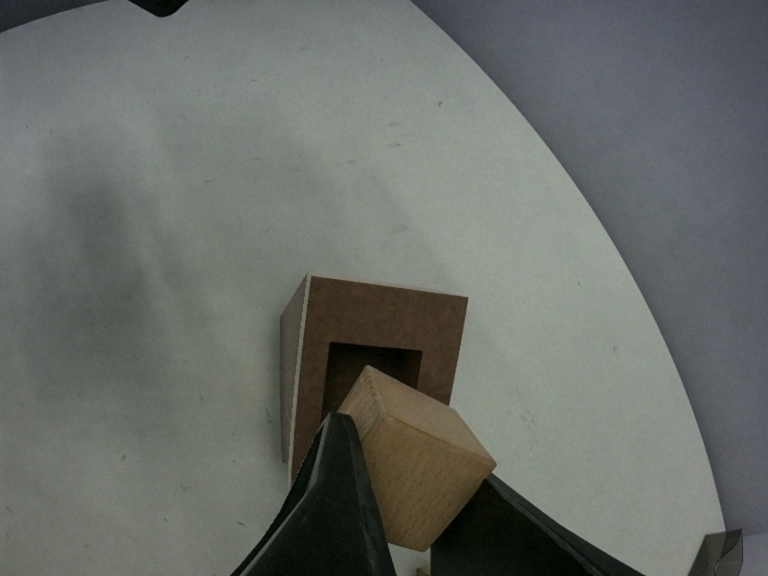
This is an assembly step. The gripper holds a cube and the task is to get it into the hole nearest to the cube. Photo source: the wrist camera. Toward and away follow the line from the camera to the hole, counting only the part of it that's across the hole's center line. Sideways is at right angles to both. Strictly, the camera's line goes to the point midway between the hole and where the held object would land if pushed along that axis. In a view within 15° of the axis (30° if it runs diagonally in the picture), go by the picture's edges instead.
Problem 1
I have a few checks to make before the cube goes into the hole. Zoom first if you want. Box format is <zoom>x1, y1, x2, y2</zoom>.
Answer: <zoom>250, 286, 540, 576</zoom>
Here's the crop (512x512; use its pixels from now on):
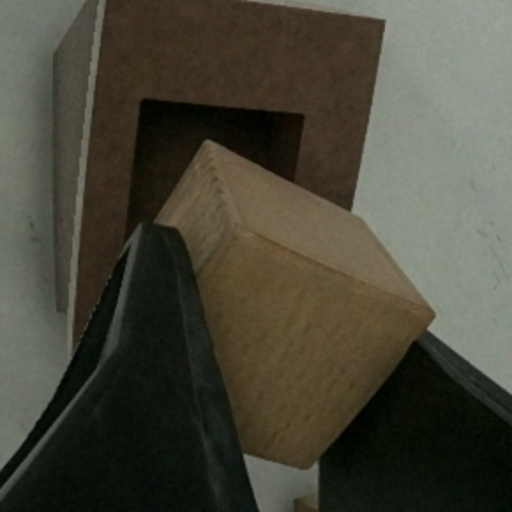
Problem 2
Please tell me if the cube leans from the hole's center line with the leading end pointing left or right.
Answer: Right
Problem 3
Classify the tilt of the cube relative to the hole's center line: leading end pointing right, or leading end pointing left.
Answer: Right
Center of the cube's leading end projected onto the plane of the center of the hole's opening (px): (210, 203)
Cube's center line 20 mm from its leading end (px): (261, 324)
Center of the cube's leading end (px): (239, 254)
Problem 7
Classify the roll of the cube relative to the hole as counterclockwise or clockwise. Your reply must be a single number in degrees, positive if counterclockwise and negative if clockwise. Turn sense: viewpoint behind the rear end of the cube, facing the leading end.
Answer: -23
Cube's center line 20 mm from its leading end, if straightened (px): (274, 318)
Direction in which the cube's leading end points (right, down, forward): [-0.15, -0.12, 0.98]
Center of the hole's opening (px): (213, 185)
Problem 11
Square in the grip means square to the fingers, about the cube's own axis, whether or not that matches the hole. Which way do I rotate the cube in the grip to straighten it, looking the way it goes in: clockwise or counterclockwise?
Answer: counterclockwise
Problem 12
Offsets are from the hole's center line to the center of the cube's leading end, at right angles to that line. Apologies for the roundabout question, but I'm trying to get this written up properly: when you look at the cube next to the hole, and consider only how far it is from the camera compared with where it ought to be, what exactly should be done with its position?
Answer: Move it closer to the camera
